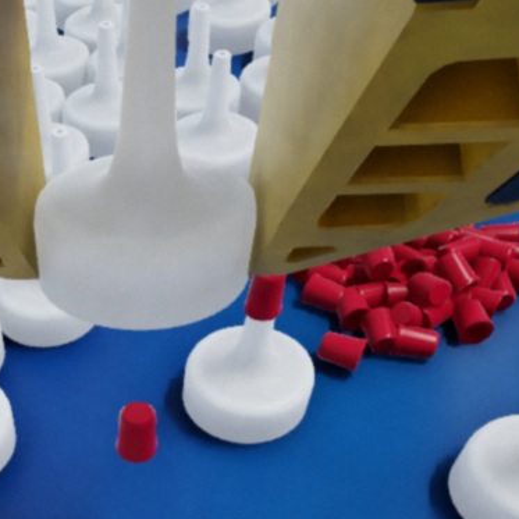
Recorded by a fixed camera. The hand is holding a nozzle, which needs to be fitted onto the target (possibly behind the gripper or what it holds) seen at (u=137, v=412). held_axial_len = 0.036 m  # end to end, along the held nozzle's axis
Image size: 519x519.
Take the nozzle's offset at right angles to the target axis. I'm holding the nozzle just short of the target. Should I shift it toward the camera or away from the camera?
I should shift it away from the camera.

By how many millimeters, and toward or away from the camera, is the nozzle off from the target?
1.5 mm toward the camera.

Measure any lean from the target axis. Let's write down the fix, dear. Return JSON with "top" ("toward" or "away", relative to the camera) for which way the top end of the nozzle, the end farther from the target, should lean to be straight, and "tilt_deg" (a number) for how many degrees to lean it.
{"top": "toward", "tilt_deg": 8}
